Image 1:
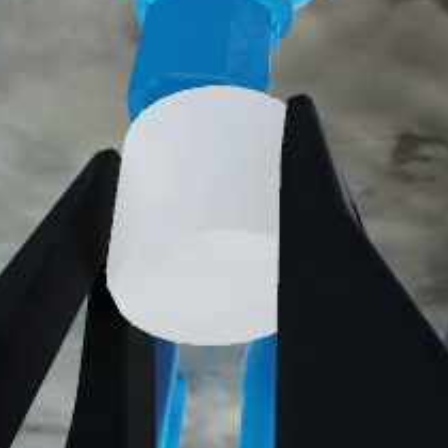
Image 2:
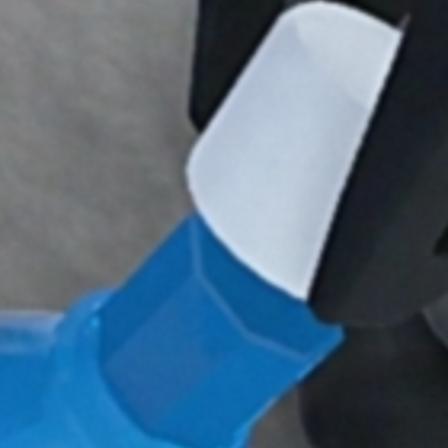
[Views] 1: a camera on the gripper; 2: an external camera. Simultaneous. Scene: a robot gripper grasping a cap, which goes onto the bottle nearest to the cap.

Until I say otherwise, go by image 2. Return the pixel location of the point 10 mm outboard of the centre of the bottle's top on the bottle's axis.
(316, 229)
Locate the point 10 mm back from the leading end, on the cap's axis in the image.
(334, 160)
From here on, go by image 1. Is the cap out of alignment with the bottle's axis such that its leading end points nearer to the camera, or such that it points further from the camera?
further
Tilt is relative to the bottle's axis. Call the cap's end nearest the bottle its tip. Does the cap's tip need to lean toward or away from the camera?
It needs to lean toward the camera.
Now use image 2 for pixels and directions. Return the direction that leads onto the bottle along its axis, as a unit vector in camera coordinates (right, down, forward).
[-0.61, 0.68, 0.41]
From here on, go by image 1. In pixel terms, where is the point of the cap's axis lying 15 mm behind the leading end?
(216, 233)
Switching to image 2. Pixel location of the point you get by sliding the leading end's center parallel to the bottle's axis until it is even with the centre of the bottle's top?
(260, 251)
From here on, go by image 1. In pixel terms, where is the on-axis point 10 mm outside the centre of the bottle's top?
(189, 168)
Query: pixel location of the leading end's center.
(218, 151)
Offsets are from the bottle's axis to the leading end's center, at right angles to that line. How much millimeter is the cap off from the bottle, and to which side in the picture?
4.2 mm to the right
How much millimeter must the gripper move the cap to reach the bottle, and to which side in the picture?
4.2 mm to the left
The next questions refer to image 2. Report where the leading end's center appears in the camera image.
(293, 218)
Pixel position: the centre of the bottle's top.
(266, 277)
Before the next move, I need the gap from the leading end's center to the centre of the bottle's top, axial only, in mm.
6.9
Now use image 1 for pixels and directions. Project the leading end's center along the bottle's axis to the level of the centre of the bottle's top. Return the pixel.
(222, 116)
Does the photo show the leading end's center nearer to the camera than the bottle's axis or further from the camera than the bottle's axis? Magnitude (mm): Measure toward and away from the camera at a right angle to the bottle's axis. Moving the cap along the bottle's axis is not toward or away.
0.9 mm nearer
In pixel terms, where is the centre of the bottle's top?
(197, 116)
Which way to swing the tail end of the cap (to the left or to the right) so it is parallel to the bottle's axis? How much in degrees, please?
5° left
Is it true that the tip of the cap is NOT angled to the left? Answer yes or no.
no
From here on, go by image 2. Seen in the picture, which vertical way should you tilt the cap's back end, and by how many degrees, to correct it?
Down, 8°
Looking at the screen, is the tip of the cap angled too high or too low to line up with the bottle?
Too low
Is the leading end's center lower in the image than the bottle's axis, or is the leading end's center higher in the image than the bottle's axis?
higher
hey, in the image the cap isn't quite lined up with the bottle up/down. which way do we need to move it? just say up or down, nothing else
down
